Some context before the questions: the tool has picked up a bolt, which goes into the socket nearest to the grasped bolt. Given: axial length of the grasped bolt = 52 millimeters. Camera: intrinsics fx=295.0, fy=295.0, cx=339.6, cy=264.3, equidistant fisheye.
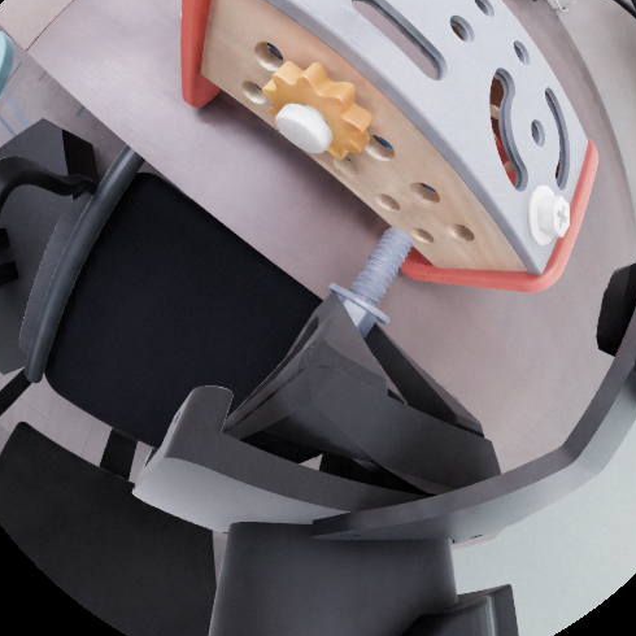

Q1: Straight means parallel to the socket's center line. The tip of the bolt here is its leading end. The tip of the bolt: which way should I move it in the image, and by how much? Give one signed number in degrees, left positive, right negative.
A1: 3°
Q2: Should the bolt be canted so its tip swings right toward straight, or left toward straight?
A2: Left
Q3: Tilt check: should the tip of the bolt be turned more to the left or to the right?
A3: left
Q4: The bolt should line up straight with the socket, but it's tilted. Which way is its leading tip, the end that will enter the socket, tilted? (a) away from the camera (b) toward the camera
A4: b
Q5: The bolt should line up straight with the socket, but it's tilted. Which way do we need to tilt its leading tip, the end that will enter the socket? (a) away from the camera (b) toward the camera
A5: a
